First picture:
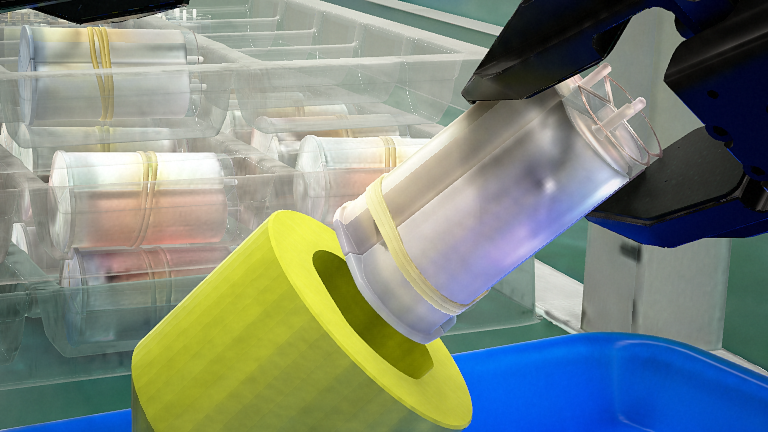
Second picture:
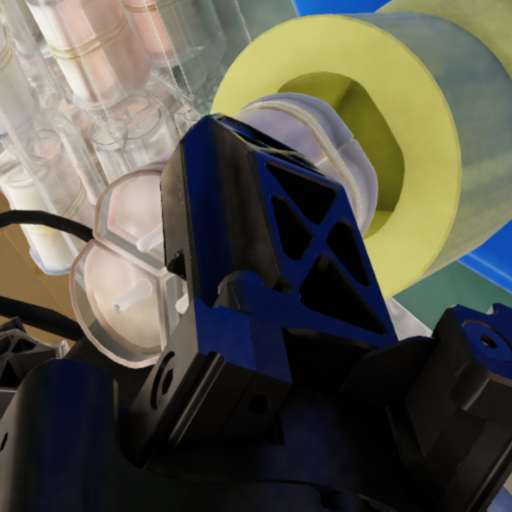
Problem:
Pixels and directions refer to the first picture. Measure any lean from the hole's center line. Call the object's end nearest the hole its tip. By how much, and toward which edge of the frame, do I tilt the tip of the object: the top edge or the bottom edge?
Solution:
4° toward the bottom edge
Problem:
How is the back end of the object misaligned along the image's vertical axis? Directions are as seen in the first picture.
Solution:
Tilted down
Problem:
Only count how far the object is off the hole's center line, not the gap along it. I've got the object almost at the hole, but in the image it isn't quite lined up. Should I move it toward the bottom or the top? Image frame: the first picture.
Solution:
bottom
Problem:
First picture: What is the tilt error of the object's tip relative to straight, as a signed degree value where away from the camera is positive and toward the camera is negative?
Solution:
+10°
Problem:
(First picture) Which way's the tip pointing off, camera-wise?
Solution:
Away from the camera.
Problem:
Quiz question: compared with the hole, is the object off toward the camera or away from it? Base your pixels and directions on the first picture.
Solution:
Toward it
